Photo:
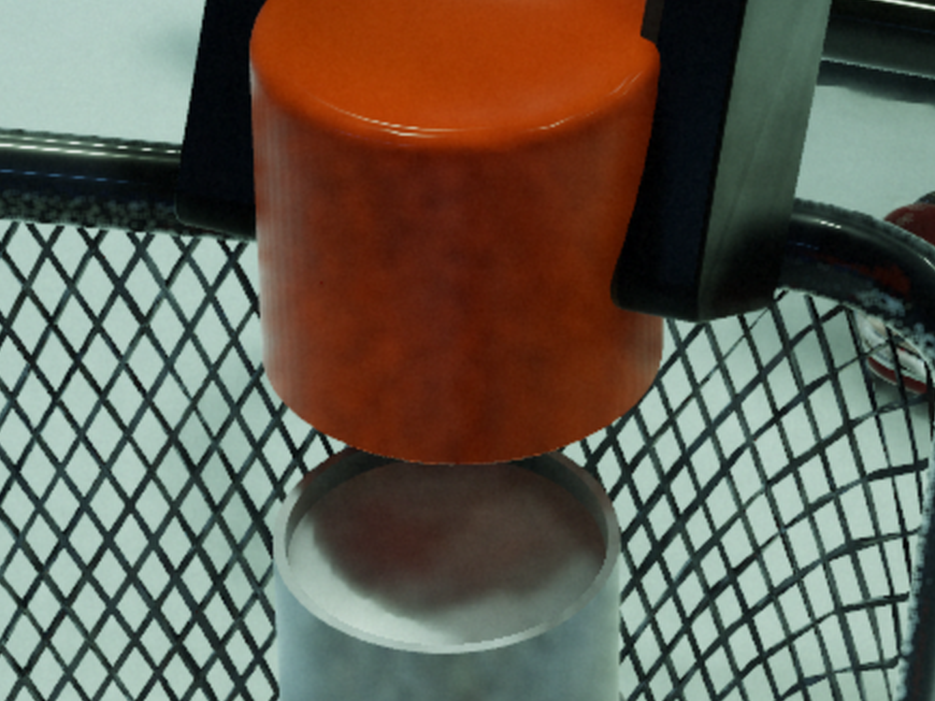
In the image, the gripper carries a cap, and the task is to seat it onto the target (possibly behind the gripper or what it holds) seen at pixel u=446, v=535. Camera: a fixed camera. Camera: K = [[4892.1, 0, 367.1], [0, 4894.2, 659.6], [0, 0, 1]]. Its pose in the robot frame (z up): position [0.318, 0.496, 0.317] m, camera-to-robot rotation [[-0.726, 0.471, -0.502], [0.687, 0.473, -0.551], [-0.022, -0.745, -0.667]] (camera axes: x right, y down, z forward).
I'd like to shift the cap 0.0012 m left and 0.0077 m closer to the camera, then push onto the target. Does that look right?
Not yet. Swing the cap's upper end 3° closer to the camera, pivoting on its lower end. Then make that move, and slide it straight on.
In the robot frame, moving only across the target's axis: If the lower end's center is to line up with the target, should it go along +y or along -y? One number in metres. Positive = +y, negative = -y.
0.0047
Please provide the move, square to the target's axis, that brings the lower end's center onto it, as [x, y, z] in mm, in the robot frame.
[6.3, 4.7, 0.0]
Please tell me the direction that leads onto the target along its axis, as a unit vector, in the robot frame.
[0.00, 0.00, -1.00]
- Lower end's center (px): [462, 346]
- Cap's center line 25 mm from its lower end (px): [456, 29]
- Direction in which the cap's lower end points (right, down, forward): [0.03, 0.77, 0.63]
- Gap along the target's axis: 0.0101 m
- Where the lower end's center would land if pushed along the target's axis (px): [463, 462]
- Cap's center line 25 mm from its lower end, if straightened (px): [458, 39]
